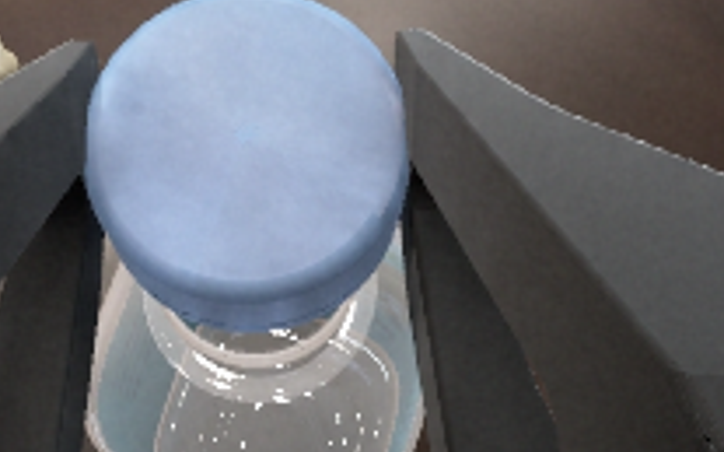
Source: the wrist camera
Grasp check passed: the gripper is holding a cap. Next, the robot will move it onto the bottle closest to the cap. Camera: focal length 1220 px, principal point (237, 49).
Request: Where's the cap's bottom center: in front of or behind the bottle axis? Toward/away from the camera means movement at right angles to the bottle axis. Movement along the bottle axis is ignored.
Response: In front
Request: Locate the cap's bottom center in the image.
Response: (251, 183)
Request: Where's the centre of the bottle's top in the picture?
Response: (254, 249)
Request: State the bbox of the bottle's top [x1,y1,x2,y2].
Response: [148, 150, 361, 357]
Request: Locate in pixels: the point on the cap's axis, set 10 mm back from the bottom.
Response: (247, 153)
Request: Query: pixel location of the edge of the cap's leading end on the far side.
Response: (234, 46)
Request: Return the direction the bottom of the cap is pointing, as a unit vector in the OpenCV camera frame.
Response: [0.05, 0.39, 0.92]
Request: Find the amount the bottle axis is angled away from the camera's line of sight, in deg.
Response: 16
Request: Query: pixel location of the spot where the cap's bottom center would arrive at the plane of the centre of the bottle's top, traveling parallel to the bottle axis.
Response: (261, 263)
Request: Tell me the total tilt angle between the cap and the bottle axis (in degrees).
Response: 3
